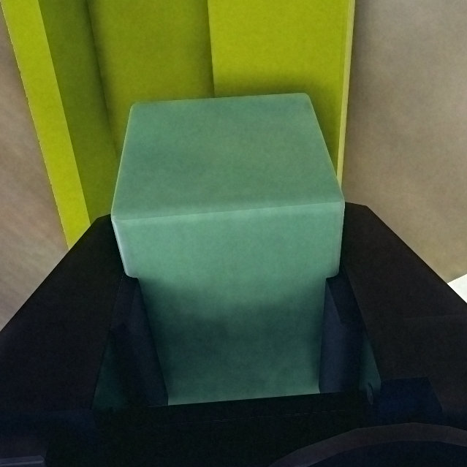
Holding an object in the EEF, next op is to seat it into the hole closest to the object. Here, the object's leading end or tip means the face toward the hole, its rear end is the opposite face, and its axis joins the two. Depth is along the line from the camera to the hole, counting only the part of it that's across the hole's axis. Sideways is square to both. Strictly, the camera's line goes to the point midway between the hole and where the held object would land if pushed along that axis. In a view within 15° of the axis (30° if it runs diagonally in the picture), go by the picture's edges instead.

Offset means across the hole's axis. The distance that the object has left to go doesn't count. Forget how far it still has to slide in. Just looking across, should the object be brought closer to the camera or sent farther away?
closer

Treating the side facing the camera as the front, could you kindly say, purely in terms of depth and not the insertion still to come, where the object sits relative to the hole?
Behind it

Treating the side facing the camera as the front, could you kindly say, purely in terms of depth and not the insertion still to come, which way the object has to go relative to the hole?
Toward the front

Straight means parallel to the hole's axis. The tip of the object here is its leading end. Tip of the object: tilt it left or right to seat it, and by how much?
Right by 16°

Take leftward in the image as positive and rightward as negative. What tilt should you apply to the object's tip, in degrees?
-16°

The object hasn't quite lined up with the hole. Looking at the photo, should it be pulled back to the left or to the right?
It should be pulled back to the left.

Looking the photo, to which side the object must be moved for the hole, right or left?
Left

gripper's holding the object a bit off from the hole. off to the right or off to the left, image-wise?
to the right
